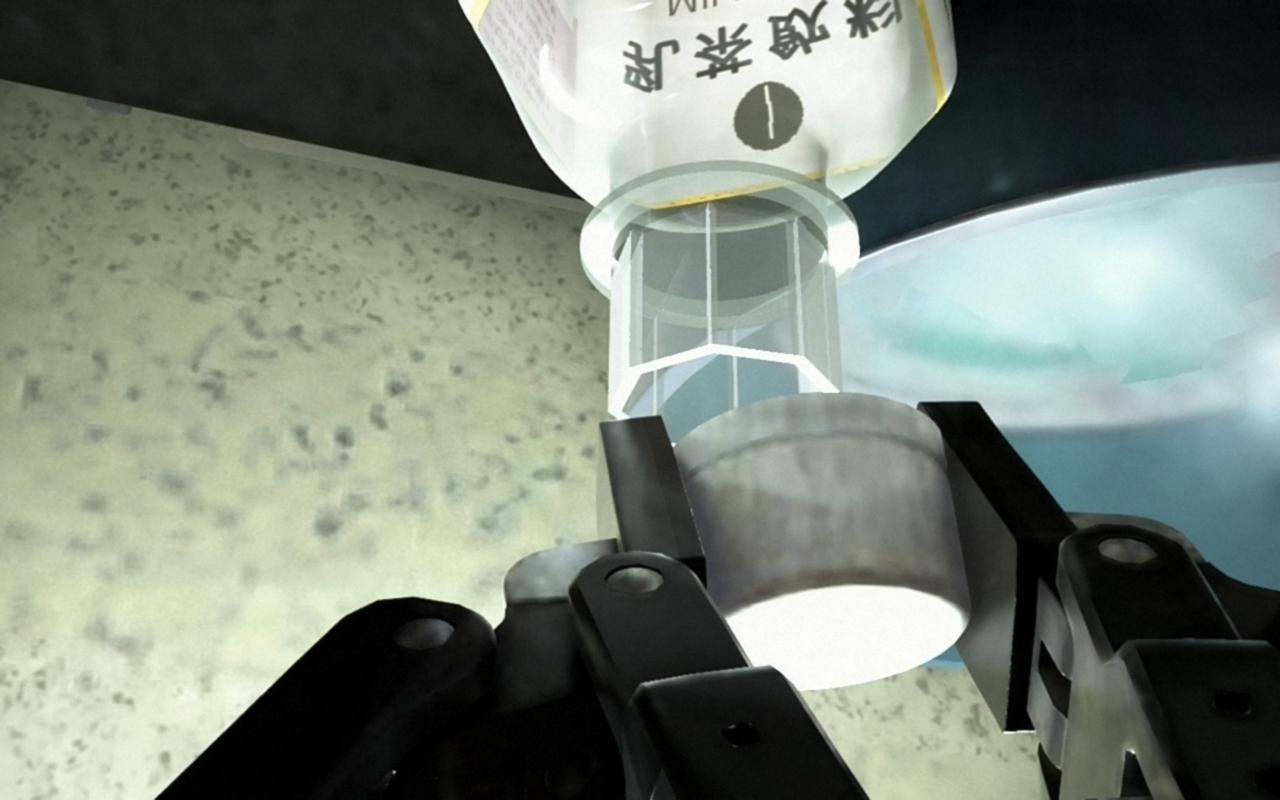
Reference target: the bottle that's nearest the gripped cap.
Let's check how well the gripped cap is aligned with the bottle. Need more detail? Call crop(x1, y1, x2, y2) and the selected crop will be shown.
crop(500, 20, 1160, 680)
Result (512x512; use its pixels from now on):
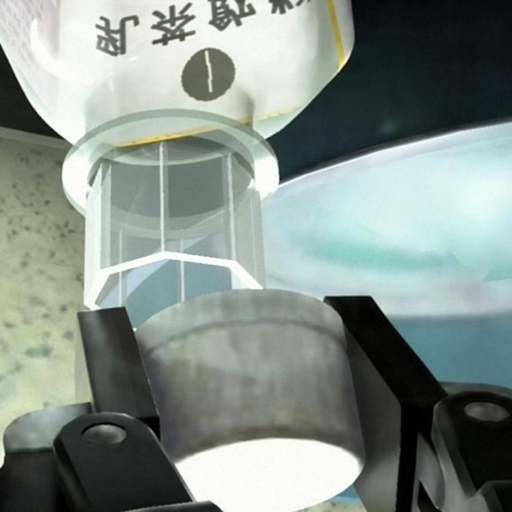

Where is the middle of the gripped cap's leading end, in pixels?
(233,340)

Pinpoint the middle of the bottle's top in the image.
(174,298)

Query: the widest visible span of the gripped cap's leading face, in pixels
220 px

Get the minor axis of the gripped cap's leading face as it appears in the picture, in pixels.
96 px

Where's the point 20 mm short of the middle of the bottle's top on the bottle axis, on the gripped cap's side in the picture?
(177,426)

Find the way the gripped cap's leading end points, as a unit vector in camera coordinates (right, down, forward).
[-0.08, -0.87, 0.49]

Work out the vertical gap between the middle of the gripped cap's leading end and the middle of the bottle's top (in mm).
5.6 mm

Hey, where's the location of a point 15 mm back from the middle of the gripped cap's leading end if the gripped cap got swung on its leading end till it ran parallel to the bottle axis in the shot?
(238,437)

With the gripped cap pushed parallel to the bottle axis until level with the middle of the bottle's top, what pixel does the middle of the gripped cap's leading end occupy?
(231,306)

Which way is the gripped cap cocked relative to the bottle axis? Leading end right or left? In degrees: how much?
left, 5°

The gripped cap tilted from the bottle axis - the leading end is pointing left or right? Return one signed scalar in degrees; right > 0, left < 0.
-5

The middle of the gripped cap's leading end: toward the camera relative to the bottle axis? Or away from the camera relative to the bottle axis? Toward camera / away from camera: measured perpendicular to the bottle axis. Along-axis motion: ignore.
away

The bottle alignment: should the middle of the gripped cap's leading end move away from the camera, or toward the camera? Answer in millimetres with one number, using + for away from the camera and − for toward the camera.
-3.1
